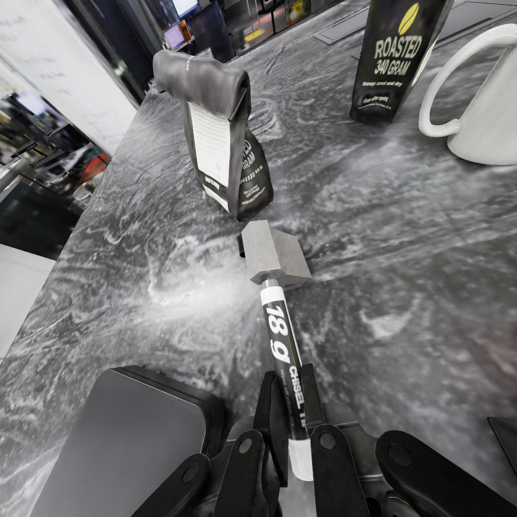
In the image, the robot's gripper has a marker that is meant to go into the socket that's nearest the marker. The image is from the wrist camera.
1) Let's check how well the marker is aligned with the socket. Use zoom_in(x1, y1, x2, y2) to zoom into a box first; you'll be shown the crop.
zoom_in(210, 260, 340, 390)
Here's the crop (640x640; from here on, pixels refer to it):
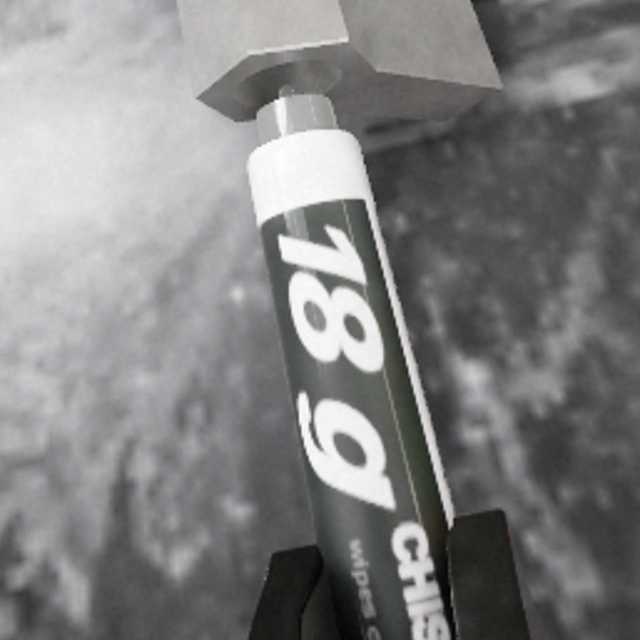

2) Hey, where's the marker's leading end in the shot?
(287, 84)

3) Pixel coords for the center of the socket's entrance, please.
(288, 85)

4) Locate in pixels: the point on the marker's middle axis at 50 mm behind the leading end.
(364, 430)

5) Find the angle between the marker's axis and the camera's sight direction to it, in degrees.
67.6°

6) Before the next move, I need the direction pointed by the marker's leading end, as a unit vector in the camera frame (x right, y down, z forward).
[-0.17, -0.85, 0.49]

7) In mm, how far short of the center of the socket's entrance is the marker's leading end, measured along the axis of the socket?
2 mm

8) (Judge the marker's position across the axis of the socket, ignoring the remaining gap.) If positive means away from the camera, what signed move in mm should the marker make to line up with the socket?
+5 mm

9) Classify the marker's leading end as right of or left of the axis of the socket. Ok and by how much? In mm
0 mm
